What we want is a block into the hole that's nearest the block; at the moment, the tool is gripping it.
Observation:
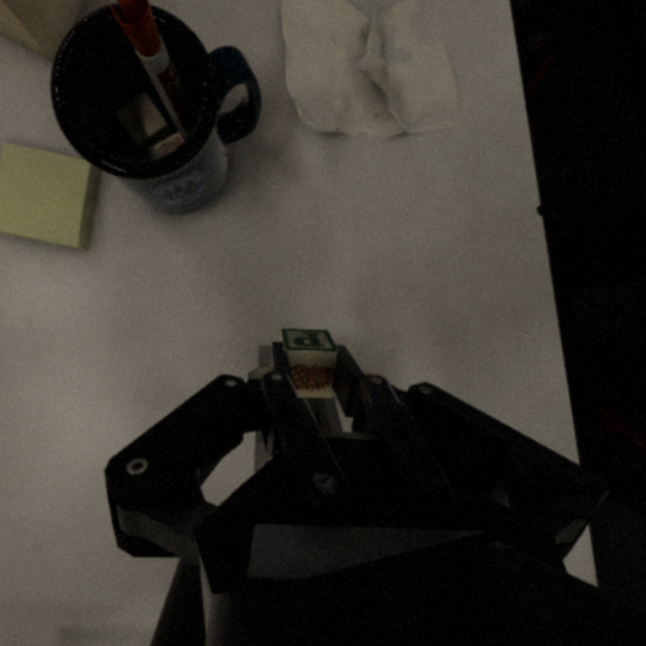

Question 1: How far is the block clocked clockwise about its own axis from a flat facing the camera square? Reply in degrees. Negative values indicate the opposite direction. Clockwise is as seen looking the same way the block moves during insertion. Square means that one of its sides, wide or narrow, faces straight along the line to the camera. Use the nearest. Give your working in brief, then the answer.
Across its leading end, its midline runs from [278, 383] to [327, 384]
Square to the camera, that would run from [278, 380] to [328, 387]
So it's rolled about 11° counterclockwise
Answer: -11

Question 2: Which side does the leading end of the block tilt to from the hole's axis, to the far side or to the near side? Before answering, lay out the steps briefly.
If it were straight, the block would be seen about 51° from end-on
It's seen about 58° from end-on
Its rear end leans 58 - 51 = 7° to the far side, so its leading end points to the near side
Answer: near side

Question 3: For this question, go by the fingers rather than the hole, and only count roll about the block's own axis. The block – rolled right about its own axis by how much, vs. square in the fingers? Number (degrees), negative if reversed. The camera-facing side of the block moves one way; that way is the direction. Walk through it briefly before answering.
Across its leading end, its midline runs from [278, 383] to [327, 384]
Square in the fingers, that would run from [278, 383] to [327, 384]
So it's rolled about 0°
Answer: 0

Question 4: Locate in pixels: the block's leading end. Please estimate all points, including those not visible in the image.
[303, 383]

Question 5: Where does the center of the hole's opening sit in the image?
[300, 410]

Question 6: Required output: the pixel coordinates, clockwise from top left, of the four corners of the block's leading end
[276, 370], [322, 371], [333, 399], [280, 397]

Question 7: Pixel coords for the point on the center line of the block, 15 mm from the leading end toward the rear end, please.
[305, 361]

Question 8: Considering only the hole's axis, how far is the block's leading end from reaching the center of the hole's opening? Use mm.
20.9 mm

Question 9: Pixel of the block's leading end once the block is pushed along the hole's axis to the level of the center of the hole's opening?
[299, 409]
